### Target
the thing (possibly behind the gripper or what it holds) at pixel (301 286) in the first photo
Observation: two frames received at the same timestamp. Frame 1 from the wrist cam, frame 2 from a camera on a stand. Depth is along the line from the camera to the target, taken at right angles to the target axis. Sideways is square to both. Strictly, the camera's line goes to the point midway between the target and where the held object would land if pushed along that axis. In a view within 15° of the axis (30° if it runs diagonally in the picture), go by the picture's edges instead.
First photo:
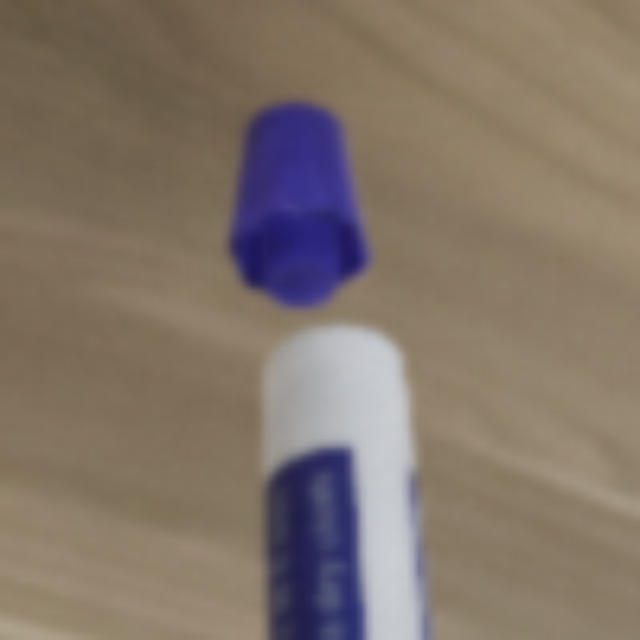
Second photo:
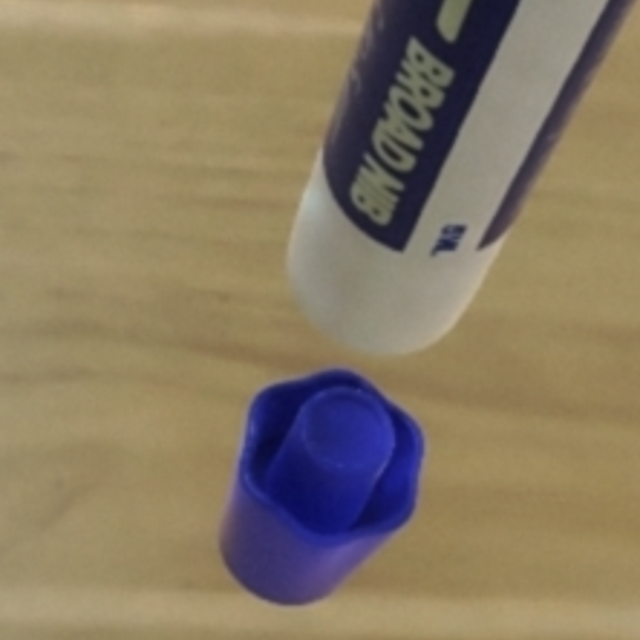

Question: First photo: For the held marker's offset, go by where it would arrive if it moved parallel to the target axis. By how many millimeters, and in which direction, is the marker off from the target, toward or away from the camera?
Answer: 6 mm toward the camera
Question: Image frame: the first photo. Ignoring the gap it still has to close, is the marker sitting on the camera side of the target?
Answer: Yes
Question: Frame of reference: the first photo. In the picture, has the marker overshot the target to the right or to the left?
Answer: It has overshot to the right.
